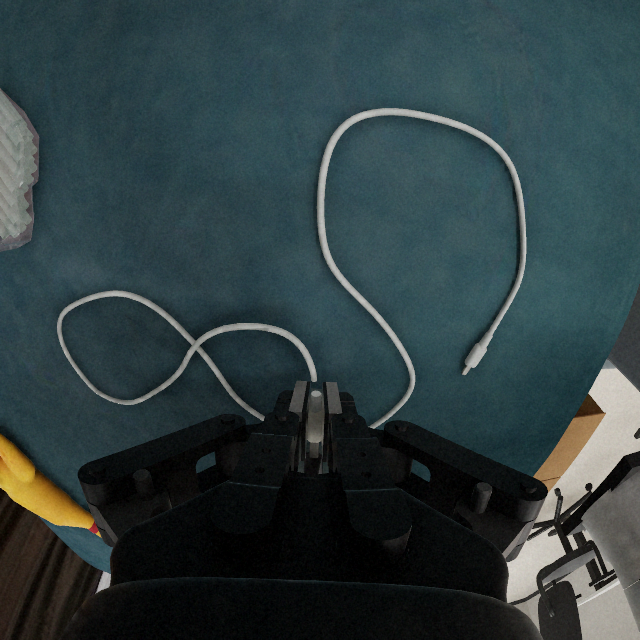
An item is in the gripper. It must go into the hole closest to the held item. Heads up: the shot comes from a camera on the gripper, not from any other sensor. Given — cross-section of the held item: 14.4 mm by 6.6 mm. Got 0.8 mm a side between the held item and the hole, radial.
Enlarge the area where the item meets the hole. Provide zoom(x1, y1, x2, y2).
zoom(240, 350, 380, 490)
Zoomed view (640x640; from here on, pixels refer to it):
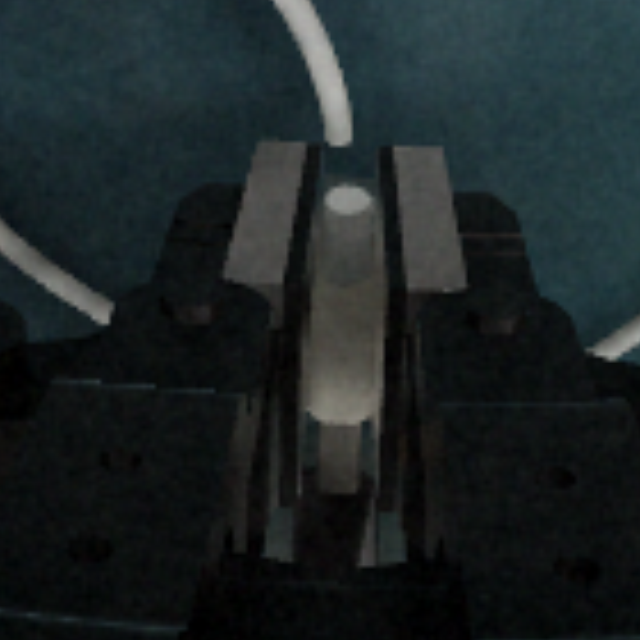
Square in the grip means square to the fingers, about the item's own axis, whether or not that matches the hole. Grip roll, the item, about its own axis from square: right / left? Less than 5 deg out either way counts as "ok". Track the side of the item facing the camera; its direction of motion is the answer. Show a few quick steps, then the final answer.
Across its leading end, its midline runs from (318, 448) to (359, 450)
Square in the fingers, that would run from (318, 448) to (359, 450)
So it's rolled about 0°
So: ok
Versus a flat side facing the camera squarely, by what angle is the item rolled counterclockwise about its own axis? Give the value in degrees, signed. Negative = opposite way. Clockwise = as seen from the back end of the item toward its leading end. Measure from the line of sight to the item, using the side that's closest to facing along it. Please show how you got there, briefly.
Across its leading end, its midline runs from (318, 448) to (359, 450)
Square to the camera, that would run from (318, 448) to (359, 450)
So it's rolled about 0°
So: 0
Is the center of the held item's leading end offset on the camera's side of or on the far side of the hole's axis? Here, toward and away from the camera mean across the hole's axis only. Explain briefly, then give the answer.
Leading end at (339, 449), hole at (335, 531)
Gap along the axis ≈ 2.4 mm
Pushed straight in, it lands at (337, 462)
Its miss has a component of 68.1 px away from the camera
Scale that way ≈ 7.16 px/mm
Offset = 68.1 / 7.16 = 9.5 mm
So: far side
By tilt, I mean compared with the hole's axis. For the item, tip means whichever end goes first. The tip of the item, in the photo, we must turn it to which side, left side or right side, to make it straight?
left
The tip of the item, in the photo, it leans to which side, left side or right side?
right
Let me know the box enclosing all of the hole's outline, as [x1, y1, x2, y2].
[294, 472, 374, 593]
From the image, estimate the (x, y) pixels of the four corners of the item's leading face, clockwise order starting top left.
(320, 407), (361, 409), (358, 493), (315, 491)
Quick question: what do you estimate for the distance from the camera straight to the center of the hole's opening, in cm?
16.4 cm
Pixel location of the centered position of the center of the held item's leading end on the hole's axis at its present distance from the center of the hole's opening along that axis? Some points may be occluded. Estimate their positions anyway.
(337, 518)
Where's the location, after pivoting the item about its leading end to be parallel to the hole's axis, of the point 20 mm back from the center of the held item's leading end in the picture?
(357, 323)
